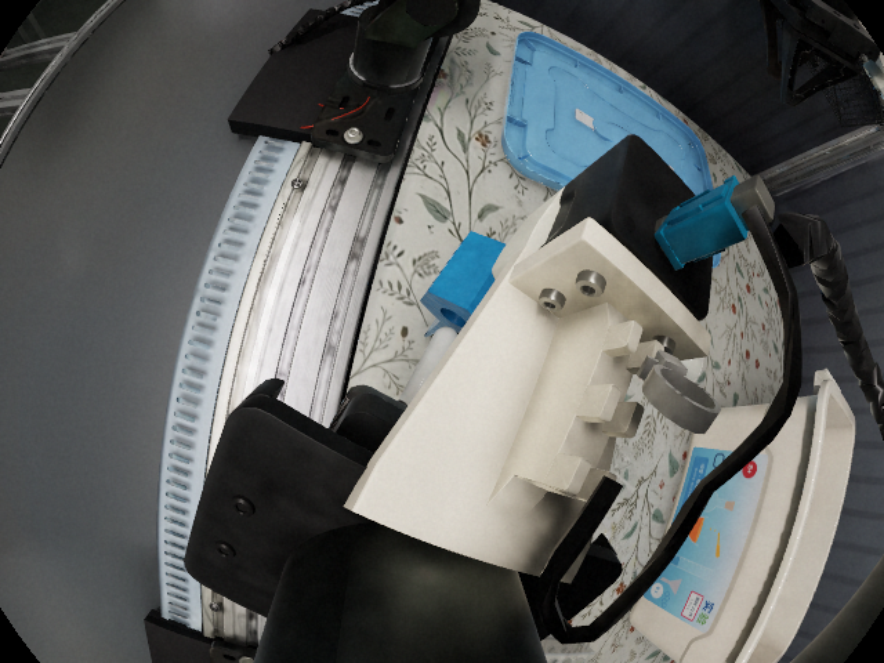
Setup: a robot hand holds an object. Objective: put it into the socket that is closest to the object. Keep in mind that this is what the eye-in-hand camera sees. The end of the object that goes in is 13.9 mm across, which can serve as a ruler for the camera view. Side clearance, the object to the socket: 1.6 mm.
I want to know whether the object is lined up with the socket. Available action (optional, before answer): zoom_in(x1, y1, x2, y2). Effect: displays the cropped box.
zoom_in(360, 260, 500, 400)
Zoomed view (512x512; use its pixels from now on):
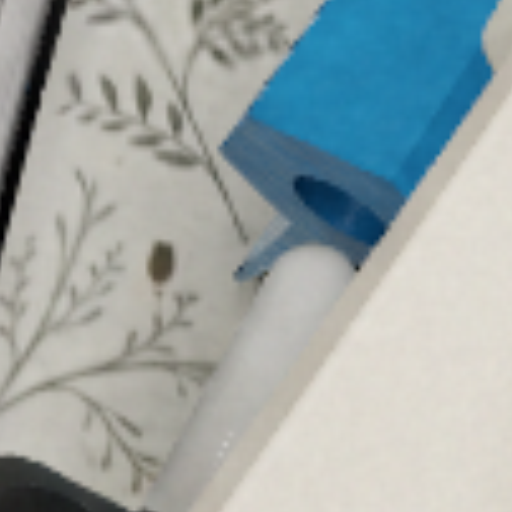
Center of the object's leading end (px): [333, 250]
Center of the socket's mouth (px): [342, 212]
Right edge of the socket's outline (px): [392, 245]
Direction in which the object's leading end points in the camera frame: [0.43, -0.82, 0.36]
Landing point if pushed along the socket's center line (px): [351, 222]
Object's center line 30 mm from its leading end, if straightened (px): [219, 423]

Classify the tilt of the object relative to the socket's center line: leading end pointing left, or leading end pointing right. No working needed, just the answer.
Left

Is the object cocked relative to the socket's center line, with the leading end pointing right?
No

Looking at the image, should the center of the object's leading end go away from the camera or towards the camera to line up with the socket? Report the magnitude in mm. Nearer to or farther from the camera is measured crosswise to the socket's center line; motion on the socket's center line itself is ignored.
Hard to tell from this view: somewhere between 10 mm towards and 1 mm away. I'd look again from closer, or from another side.
